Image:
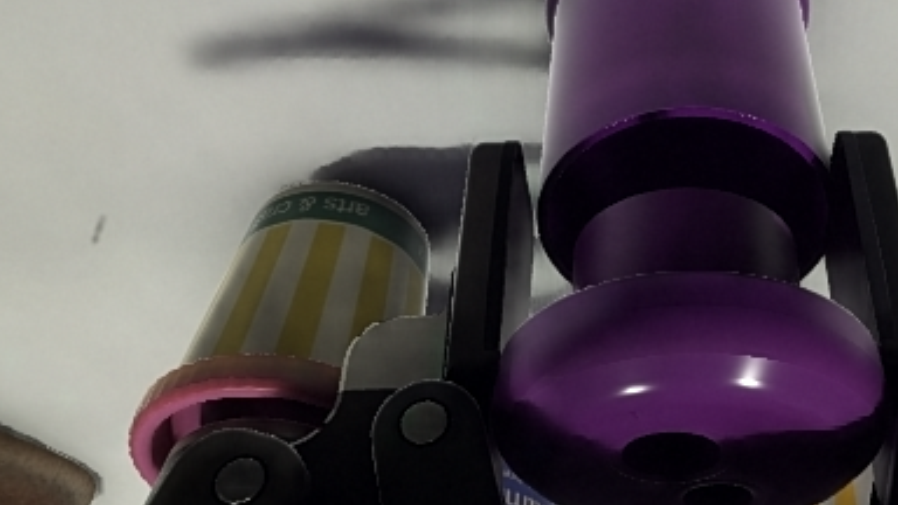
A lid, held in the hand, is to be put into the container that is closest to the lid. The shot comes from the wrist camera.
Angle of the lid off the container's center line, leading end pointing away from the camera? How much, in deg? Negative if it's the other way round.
-7

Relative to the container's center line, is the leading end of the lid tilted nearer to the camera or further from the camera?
Nearer

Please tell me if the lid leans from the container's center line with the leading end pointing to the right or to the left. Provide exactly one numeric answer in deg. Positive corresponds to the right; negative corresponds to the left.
1

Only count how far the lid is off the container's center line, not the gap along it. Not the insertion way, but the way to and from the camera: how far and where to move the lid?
4.9 mm farther from the camera

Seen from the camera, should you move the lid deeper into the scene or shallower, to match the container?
Deeper
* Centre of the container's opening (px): x=687, y=224
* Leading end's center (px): x=684, y=258
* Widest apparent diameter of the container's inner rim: 278 px
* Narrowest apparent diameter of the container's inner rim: 194 px
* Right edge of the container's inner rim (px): x=828, y=218
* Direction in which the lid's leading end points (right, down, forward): [-0.01, -0.77, 0.64]
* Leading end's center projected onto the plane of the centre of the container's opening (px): x=682, y=199
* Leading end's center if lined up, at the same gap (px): x=690, y=283
